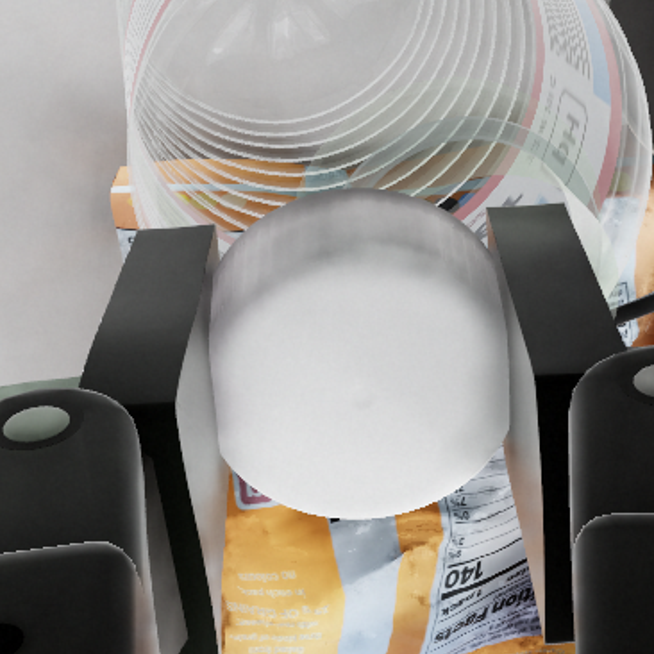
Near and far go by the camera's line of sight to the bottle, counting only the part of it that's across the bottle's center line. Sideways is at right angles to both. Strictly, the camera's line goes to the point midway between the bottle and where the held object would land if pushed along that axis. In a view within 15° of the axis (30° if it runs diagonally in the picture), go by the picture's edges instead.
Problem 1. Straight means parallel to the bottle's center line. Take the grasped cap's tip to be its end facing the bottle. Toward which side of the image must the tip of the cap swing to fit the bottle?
Left

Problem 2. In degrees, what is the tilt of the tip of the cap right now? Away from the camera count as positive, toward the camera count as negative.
-5°

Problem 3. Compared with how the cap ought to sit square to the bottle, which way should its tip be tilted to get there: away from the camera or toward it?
Away from the camera

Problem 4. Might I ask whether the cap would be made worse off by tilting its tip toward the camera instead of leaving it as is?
Yes

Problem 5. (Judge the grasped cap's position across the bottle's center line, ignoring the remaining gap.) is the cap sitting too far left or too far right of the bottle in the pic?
too far left
